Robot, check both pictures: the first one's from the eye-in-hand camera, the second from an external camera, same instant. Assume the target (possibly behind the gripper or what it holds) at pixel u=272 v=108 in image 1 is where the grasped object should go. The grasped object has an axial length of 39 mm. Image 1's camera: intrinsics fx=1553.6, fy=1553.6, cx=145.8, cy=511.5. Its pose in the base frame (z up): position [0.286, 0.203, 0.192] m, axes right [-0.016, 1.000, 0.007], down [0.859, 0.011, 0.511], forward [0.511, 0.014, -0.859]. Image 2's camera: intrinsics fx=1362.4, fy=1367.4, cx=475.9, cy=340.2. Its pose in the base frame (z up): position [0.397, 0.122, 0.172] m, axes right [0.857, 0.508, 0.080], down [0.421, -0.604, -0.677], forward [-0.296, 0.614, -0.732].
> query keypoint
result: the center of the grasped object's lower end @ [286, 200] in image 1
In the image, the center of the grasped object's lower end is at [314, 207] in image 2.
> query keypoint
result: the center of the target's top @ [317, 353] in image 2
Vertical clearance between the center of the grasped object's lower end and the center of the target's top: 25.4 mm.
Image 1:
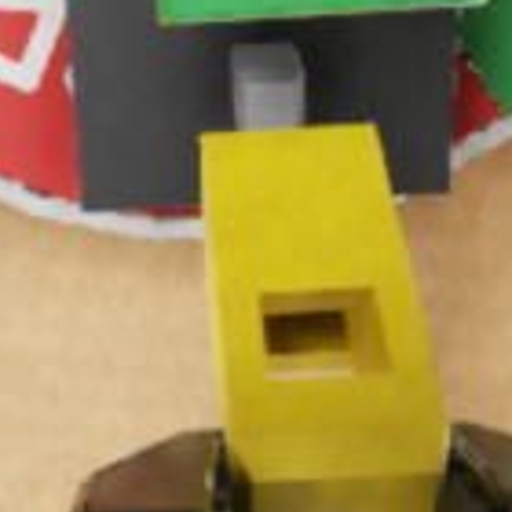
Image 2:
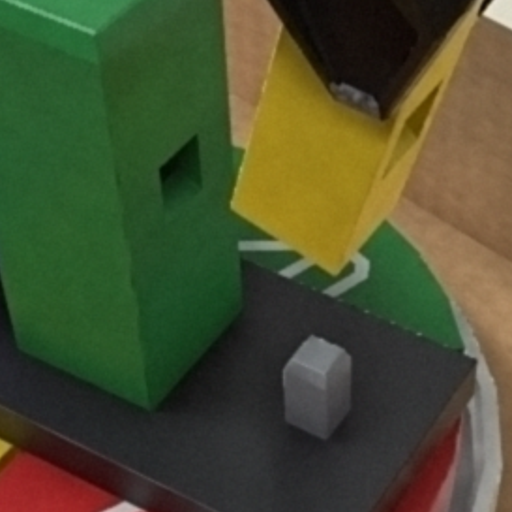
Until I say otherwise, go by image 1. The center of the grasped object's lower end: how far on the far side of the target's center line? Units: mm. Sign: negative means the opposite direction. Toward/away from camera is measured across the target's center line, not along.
0.1

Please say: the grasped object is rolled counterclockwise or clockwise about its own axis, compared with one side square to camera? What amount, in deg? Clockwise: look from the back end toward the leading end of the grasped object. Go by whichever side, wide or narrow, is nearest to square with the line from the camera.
Clockwise, 8°

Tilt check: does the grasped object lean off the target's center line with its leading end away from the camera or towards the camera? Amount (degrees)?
Towards, 15°

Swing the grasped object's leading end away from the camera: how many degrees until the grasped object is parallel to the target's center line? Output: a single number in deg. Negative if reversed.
15

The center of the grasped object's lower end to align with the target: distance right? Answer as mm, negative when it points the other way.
0.8

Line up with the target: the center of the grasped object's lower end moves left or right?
Right
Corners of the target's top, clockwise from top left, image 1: [242, 80], [302, 77], [302, 136], [243, 139]
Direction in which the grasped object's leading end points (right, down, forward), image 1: [-0.03, -0.72, 0.70]
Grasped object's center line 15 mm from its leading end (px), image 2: [346, 115]
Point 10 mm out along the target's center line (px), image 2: [317, 298]
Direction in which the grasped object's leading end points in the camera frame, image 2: [-0.32, 0.56, 0.77]
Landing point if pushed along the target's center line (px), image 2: [316, 358]
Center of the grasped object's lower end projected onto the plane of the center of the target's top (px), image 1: [264, 111]

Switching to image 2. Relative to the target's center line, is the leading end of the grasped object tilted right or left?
Left

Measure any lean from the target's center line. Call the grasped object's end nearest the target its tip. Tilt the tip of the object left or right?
Right
